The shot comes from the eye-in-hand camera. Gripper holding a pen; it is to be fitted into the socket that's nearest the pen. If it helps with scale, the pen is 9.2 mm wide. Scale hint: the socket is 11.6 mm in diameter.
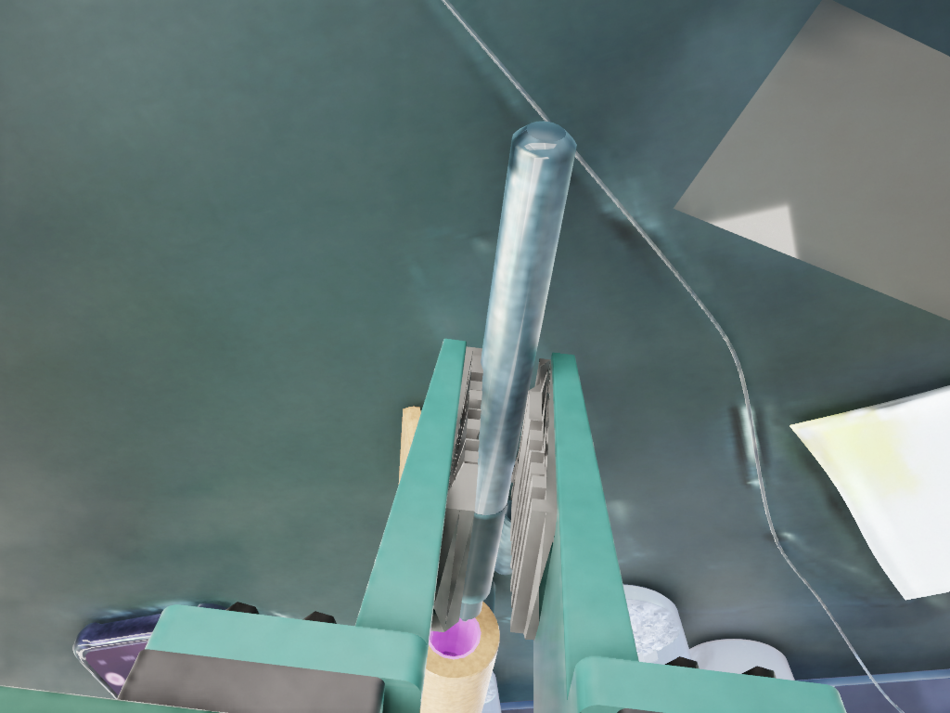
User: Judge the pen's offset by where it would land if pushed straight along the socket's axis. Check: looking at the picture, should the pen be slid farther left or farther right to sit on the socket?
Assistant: Farther left
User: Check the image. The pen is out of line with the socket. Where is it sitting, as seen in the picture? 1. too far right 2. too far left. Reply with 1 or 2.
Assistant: 1
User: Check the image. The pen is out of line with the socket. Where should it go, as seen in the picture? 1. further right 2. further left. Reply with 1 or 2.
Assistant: 2
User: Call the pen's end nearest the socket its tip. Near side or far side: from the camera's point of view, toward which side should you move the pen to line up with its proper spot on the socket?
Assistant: Near side
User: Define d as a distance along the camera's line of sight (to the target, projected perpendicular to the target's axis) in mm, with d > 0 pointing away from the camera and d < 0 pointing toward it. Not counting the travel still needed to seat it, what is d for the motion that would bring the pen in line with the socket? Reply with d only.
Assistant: -0.6
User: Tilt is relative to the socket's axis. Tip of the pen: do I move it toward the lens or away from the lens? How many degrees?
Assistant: Away from the lens, 5°
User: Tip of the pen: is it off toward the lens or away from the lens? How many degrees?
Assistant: Toward the lens, 5°
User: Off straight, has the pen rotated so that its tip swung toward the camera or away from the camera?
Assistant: Toward the camera
